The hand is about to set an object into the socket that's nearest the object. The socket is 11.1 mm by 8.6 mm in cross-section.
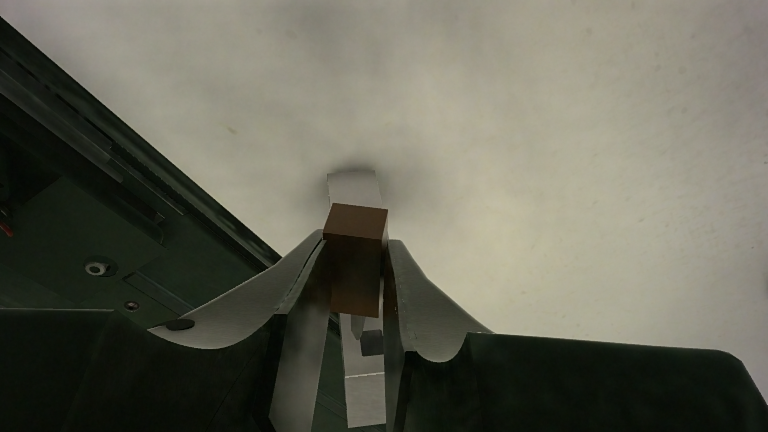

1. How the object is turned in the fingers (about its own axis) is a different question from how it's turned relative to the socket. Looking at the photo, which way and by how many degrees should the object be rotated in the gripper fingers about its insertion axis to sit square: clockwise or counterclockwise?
counterclockwise, 7.2°
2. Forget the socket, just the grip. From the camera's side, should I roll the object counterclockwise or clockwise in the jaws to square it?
counterclockwise
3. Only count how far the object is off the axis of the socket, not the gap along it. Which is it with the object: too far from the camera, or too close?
Too close to the camera, 5 mm.
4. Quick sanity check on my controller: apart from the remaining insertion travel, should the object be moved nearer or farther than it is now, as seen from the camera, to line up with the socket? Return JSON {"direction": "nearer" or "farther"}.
{"direction": "farther"}
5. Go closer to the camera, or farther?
Farther.
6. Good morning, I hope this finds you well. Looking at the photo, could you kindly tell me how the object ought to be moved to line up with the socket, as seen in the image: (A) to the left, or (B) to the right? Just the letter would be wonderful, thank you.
B
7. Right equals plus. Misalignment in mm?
-5 mm
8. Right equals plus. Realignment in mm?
5 mm
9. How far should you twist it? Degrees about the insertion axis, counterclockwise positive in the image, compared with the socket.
+16.2
